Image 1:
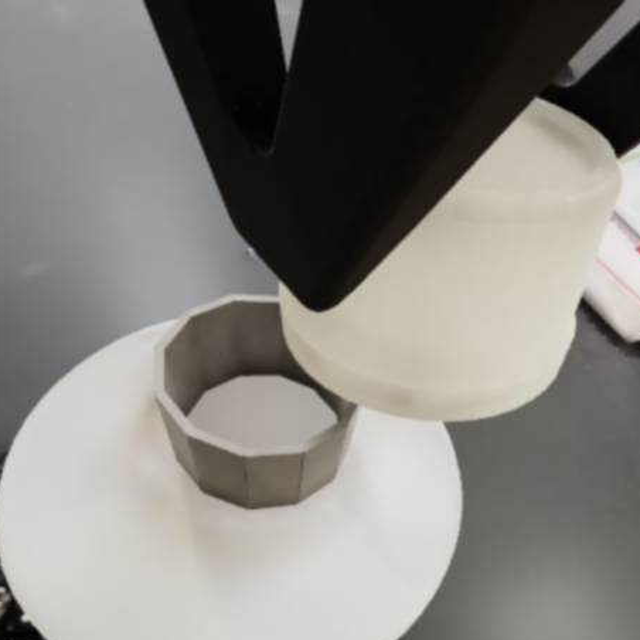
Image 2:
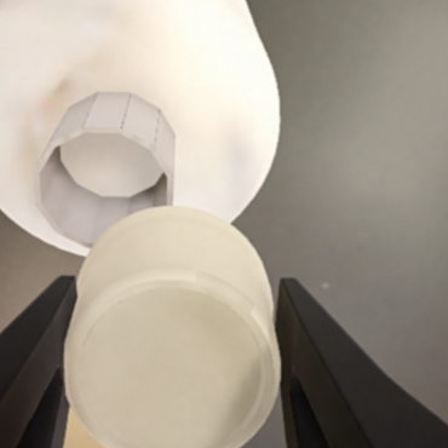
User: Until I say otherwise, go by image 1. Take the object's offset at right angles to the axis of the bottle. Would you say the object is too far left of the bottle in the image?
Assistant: No
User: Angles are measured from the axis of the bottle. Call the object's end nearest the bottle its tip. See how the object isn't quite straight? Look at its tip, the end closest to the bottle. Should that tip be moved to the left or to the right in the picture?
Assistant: Left
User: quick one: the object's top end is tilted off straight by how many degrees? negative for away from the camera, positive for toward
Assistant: -8°
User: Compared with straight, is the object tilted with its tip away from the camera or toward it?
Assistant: It's tilted with its tip toward the camera.
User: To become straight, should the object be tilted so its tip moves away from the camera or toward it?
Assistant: It should be tilted so its tip moves away from the camera.
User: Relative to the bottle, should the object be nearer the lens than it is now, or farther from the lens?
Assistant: Nearer
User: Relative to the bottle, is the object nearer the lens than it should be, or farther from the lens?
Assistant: Farther
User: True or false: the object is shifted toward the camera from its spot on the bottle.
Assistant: False
